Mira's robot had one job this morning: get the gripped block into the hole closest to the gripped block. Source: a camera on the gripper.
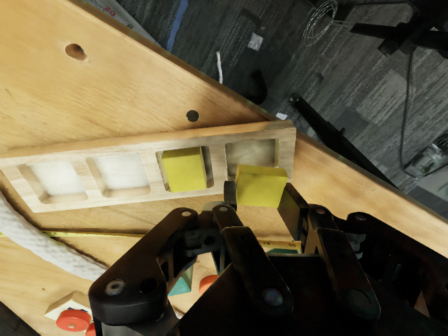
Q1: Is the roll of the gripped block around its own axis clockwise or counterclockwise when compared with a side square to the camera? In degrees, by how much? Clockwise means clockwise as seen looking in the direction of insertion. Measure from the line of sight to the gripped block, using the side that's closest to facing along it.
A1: clockwise, 21 degrees
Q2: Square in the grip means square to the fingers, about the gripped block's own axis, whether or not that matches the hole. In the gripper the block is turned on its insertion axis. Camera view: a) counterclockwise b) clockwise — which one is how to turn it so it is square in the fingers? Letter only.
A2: a
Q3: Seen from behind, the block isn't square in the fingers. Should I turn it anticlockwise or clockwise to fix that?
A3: anticlockwise
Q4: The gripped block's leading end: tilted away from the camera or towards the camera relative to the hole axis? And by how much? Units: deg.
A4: away, 2 degrees
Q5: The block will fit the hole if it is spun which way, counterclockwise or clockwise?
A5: counterclockwise
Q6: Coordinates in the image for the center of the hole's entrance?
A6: (252, 163)
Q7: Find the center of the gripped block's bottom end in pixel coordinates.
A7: (257, 182)
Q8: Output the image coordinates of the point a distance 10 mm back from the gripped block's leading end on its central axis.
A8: (259, 190)
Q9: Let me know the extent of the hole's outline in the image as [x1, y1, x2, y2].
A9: [224, 137, 279, 185]
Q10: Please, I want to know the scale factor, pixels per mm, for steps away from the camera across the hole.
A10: 1.1
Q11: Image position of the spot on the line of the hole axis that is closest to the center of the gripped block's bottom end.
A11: (256, 179)
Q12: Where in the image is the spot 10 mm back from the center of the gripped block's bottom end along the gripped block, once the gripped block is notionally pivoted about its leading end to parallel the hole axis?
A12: (259, 191)
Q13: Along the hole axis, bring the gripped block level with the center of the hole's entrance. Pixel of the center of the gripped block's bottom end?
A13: (253, 165)
